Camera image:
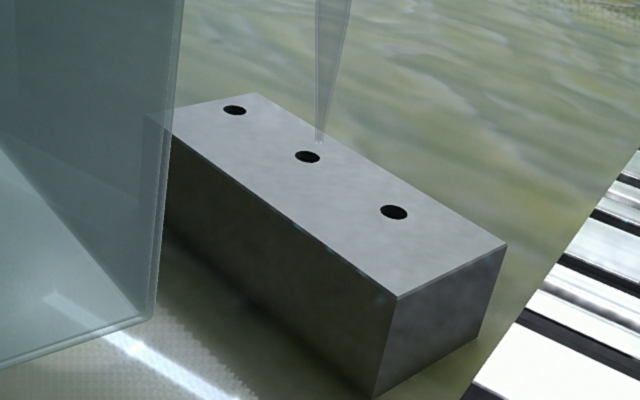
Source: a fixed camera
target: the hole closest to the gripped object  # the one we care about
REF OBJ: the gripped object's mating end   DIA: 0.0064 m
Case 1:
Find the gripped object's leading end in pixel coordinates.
(318, 142)

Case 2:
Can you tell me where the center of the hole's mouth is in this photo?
(307, 156)

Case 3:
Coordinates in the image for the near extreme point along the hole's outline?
(306, 162)

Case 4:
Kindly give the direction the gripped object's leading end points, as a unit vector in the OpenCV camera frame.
[-0.09, 0.81, 0.58]

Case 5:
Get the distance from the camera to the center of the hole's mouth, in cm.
22.1 cm

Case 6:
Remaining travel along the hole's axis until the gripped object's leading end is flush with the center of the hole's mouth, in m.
0.0079 m

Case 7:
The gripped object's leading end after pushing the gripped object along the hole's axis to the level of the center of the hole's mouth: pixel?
(314, 168)

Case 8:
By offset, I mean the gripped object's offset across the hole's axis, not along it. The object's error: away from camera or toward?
Toward the camera.

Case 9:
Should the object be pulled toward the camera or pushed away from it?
pushed

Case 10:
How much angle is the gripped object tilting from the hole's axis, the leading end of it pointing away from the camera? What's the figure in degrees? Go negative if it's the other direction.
6.1

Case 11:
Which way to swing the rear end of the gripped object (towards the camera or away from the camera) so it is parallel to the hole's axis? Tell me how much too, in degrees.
away, 6.1°
